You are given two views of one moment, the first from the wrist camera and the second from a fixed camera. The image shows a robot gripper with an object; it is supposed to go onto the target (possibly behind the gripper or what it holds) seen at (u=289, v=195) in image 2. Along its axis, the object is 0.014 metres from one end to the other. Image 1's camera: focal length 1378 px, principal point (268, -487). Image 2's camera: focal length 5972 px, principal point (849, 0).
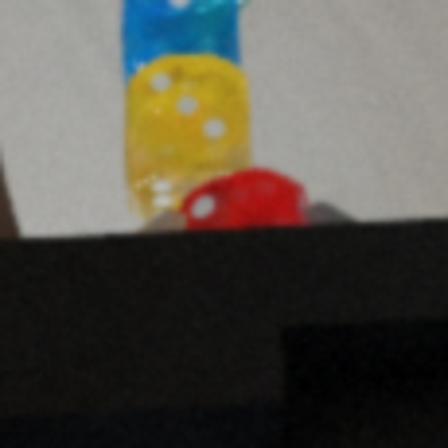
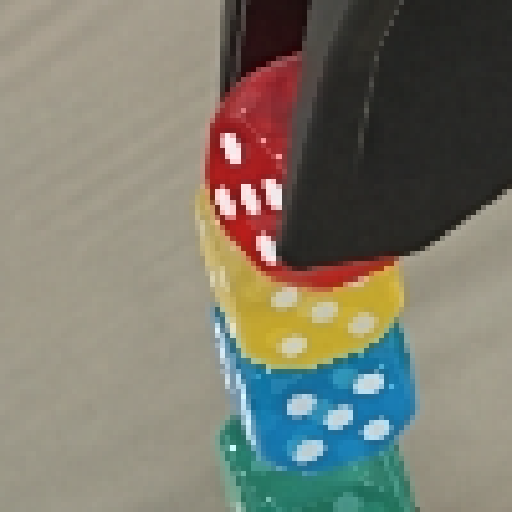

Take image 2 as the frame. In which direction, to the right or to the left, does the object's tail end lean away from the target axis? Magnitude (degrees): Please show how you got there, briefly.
Leading end at (314, 232)
10 mm back along its center line: (326, 141)
If it were straight, that would be at (300, 148)
The difference has a component of 26.5 px to the right
At about 12.67 px/mm, that's 26.5 / 12.67 = 2.1 mm
Its tail end leans asin(2.1 / 10) = 12° that way, so its leading end points to the left
Final answer: Right, 12 degrees
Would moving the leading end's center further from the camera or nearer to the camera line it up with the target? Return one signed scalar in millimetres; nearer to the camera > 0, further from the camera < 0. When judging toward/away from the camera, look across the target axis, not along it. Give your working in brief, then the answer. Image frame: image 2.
Image 2: leading end at (314, 232), target at (289, 195)
Image 1: leading end at (248, 212), target at (189, 200)
Let g be the gap along the axis, d the offset away from image 2's camera, and s the offset to the right in image 2
s ≈ 1.5 mm
In image 2 it looks -3.3 mm out along the axis: 0.68 g + 0.74 d = -3.3
In image 1 it looks 1.5 mm out along the axis: 0.88 g - 0.08 d - 0.48 s = 1.5
Solving: g = 2.0 mm, d = -6.3 mm
Final answer: -6.3
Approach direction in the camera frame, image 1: [-0.06, -0.57, 0.82]
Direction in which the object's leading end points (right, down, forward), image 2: [-0.15, 0.75, 0.65]
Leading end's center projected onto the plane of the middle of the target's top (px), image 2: (317, 248)
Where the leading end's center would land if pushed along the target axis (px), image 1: (248, 194)
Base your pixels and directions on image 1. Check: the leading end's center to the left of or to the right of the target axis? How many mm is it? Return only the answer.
Right, 6.4 mm
